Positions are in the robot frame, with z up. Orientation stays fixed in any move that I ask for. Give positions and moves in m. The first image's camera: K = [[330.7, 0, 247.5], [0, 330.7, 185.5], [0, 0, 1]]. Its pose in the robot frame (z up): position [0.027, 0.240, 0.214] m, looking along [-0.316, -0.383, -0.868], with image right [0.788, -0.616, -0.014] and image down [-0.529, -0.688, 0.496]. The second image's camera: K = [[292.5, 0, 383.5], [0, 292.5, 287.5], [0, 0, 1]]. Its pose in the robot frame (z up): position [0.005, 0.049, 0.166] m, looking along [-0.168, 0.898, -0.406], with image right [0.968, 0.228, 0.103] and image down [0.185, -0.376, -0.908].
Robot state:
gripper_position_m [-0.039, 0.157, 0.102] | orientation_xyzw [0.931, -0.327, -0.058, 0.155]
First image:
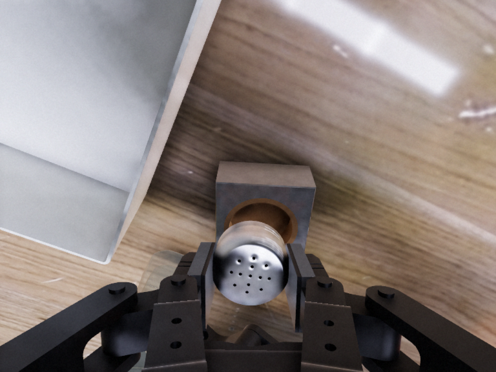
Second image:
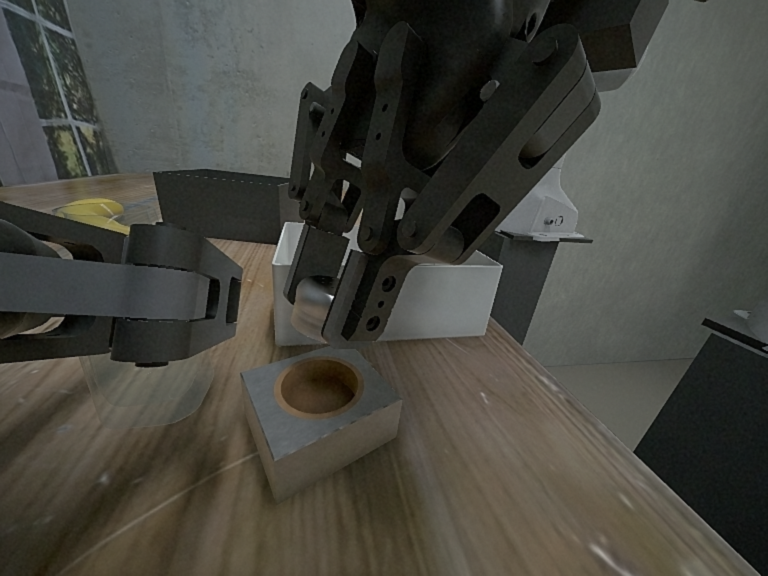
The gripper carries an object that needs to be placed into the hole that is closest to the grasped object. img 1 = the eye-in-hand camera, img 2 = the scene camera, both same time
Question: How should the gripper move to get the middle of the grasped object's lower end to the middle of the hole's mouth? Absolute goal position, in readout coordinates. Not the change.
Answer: [-0.039, 0.149, 0.075]

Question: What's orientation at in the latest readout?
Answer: [0.931, -0.327, -0.058, 0.155]
